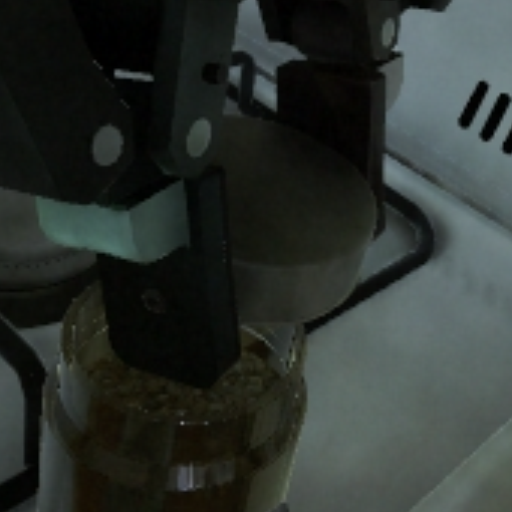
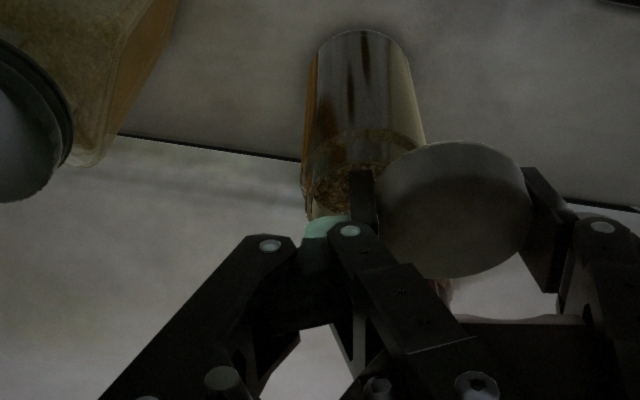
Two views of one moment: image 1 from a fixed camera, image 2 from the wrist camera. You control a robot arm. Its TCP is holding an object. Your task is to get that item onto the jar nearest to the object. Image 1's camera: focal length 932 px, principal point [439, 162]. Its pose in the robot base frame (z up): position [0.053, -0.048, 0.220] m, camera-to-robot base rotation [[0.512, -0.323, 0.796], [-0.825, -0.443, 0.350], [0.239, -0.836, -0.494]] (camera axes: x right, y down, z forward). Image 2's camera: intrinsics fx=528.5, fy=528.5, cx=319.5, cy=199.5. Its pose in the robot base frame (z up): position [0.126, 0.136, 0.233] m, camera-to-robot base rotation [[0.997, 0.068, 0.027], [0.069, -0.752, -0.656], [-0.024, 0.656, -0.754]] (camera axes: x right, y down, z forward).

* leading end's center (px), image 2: [445, 198]
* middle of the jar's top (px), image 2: [367, 208]
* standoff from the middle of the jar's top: 3 mm
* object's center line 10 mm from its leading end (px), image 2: [450, 224]
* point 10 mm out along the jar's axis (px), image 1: [195, 284]
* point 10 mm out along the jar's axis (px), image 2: [369, 231]
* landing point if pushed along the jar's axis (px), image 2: [443, 192]
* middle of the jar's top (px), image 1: [188, 331]

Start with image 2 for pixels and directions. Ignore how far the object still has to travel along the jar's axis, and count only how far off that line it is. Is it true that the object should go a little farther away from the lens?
Yes

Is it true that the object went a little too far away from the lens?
No
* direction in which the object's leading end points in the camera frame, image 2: [0.01, -0.71, 0.70]
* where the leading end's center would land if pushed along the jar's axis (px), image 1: [240, 253]
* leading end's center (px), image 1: [242, 240]
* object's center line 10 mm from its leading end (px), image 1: [253, 198]

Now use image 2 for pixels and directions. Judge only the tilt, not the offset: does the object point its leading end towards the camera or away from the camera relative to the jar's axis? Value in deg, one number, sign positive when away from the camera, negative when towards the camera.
-4

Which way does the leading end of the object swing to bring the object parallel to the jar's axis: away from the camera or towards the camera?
away

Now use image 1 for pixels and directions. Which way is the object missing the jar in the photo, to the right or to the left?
It's missing it to the right.

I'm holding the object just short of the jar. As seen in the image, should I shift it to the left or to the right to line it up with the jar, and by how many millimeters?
To the left, 7 mm
